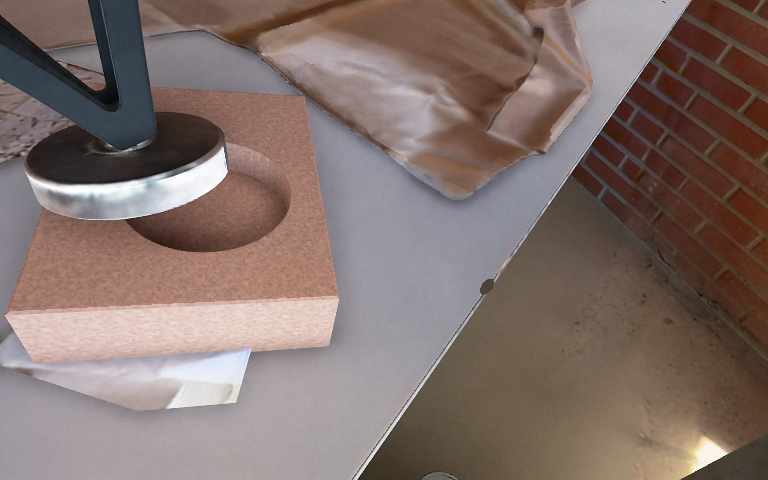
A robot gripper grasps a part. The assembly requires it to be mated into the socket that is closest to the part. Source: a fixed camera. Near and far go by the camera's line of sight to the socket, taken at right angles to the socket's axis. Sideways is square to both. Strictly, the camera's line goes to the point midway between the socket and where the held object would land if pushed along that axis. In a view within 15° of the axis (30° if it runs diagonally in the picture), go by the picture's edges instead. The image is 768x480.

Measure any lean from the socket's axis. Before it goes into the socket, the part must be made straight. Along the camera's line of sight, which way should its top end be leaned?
Toward the camera
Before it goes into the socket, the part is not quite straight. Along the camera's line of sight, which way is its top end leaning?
Away from the camera
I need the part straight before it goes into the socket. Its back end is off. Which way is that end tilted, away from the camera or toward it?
Away from the camera.
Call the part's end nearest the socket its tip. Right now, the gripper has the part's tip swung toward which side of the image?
Right
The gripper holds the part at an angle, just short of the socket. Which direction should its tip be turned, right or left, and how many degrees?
Left, 5 degrees
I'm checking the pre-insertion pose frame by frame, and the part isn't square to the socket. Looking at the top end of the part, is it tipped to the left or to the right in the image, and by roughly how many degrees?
To the left, about 5°
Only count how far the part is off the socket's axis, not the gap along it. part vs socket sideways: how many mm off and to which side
25.5 mm, left
